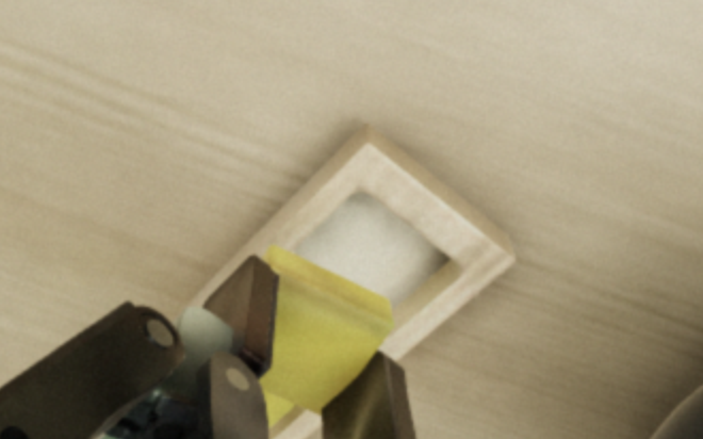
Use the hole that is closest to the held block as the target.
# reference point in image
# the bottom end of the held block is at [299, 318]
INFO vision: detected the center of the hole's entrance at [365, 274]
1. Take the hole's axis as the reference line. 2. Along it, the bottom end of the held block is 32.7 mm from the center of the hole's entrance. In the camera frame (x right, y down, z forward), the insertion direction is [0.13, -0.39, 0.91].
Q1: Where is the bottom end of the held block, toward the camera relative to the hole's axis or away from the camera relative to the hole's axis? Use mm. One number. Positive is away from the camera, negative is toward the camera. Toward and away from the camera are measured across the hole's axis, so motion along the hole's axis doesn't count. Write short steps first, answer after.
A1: Leading end at [299, 318], hole at [365, 274]
Gap along the axis ≈ 32.7 mm
Pushed straight in, it lands at [305, 248]
Its miss has a component of 23.7 px toward the camera
Scale that way ≈ 3.04 px/mm
Offset = 23.7 / 3.04 = 7.8 mm
Answer: -7.8
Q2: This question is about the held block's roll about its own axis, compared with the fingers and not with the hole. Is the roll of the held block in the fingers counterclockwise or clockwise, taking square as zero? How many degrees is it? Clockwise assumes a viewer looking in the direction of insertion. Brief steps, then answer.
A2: Across its leading end, its midline runs from [240, 291] to [357, 345]
Square in the fingers, that would run from [248, 280] to [348, 355]
So it's rolled about 13° counterclockwise
Answer: Counterclockwise, 13 degrees
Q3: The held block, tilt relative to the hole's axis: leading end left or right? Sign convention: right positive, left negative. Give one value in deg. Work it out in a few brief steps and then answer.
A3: Leading end at [299, 318]
10 mm back along its center line: [300, 344]
If it were straight, that would be at [297, 344]
The difference has a component of 2.4 px right
At about 4.29 px/mm, that's 2.4 / 4.29 = 0.6 mm
Its tail end leans asin(0.6 / 10) = 3° that way, so its leading end points left
Answer: -3
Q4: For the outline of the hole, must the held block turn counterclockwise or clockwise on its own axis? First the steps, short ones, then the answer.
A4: Across its leading end, its midline runs from [240, 291] to [357, 345]
Matched to the hole, that would run from [247, 281] to [349, 354]
So it's rolled about 12° counterclockwise
Answer: Clockwise
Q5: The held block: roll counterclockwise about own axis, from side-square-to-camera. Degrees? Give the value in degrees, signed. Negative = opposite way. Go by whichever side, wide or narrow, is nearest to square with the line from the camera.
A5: -29
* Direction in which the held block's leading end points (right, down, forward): [0.08, -0.38, 0.92]
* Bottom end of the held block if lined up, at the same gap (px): [368, 348]
